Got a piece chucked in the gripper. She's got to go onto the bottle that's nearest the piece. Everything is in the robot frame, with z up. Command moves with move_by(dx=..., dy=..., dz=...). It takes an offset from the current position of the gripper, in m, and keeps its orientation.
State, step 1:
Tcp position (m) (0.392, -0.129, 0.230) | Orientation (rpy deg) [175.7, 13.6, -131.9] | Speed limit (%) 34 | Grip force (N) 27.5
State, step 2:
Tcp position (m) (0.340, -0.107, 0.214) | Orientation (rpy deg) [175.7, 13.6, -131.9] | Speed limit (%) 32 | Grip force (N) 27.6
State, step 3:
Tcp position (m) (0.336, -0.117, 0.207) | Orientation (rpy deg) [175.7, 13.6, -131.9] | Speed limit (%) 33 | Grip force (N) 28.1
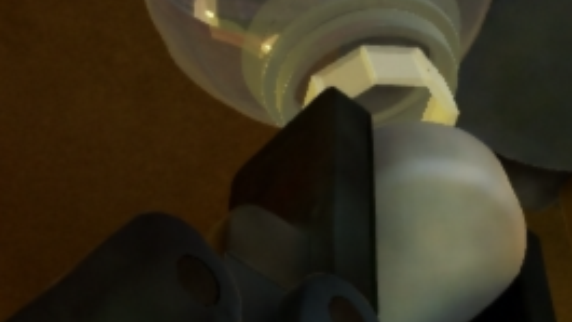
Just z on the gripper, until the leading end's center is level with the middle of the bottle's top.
move_by(dx=0.000, dy=0.000, dz=-0.019)

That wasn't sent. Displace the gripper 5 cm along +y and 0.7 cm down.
move_by(dx=0.000, dy=0.050, dz=-0.007)

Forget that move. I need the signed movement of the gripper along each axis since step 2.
(-0.004, -0.010, -0.007)

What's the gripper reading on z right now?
0.207
